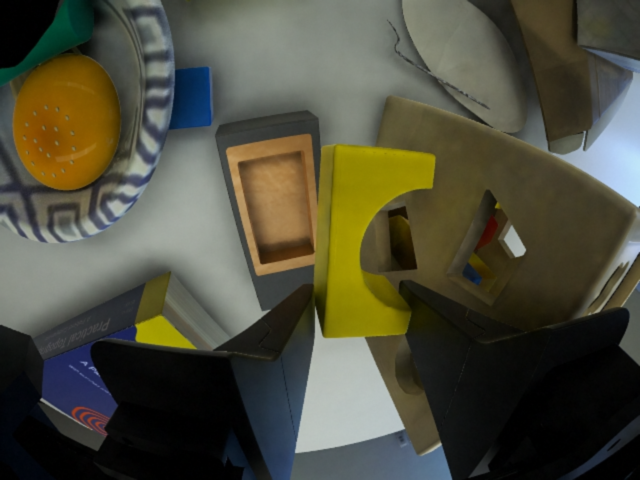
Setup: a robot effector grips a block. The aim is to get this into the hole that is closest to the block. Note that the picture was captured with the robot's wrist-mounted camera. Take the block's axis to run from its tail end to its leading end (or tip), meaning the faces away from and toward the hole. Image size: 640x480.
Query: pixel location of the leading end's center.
(354, 227)
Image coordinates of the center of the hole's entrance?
(279, 212)
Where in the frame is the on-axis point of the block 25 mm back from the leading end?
(372, 249)
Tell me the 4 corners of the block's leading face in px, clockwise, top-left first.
(320, 145), (399, 152), (381, 296), (312, 297)
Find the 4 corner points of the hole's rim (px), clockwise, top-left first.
(236, 162), (304, 149), (315, 253), (260, 265)
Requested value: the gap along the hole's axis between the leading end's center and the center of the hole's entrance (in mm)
44 mm
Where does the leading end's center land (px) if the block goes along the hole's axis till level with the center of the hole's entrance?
(325, 182)
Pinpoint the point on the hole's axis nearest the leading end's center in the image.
(293, 266)
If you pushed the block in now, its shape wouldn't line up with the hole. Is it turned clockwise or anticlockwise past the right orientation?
It's turned clockwise past it.
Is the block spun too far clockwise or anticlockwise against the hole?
clockwise
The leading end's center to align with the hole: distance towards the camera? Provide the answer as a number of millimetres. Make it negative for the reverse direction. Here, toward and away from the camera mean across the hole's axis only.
-6
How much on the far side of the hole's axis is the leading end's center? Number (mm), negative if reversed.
-6
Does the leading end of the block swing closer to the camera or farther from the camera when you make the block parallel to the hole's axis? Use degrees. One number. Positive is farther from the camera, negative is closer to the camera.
-18
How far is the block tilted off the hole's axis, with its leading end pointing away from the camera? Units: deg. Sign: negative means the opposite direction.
18
